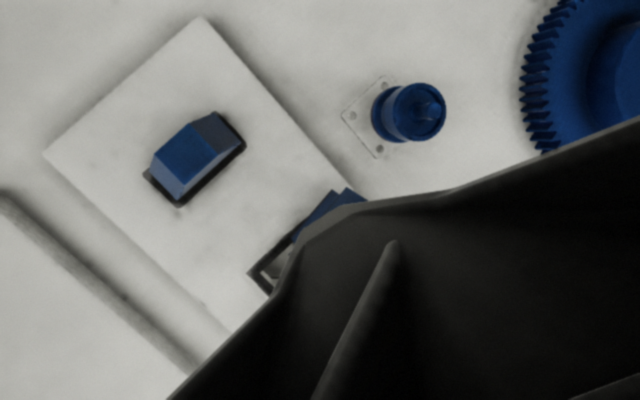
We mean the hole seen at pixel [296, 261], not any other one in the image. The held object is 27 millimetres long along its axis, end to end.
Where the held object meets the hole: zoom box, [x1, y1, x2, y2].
[210, 80, 450, 320]
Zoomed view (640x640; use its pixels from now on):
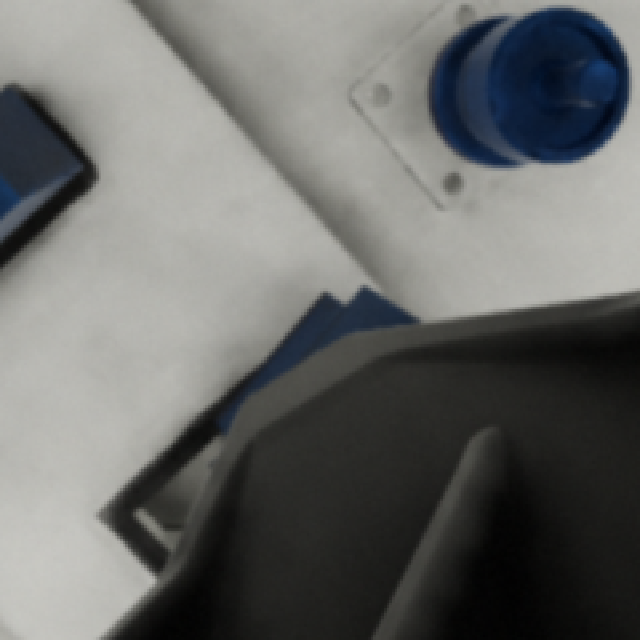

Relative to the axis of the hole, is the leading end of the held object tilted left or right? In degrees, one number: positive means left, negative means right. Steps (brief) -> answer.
Leading end at (298, 379)
10 mm back along its center line: (328, 410)
If it were straight, that would be at (321, 400)
The difference has a component of 7.1 px right
At about 10.8 px/mm, that's 7.1 / 10.8 = 0.7 mm
Its back end leans asin(0.7 / 10) = 4° that way, so its leading end points left
So: 4

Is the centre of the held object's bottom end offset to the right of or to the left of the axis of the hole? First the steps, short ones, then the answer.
Leading end at (298, 379), hole at (231, 485)
Gap along the axis ≈ 2.8 mm
Pushed straight in, it lands at (292, 374)
Its miss has a component of 61.4 px right
Scale that way ≈ 9.81 px/mm
Offset = 61.4 / 9.81 = 6.3 mm
So: right

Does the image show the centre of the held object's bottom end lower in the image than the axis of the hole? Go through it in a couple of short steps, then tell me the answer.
Leading end at (298, 379), hole at (231, 485)
Gap along the axis ≈ 2.8 mm
Pushed straight in, it lands at (292, 374)
Its miss has a component of 107.7 px toward the top of the picture
Scale that way ≈ 9.73 px/mm
Offset = 107.7 / 9.73 = 11.1 mm
So: no

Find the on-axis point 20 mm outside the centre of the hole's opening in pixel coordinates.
(269, 549)

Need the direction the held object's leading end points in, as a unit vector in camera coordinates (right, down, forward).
[-0.27, -0.23, 0.93]
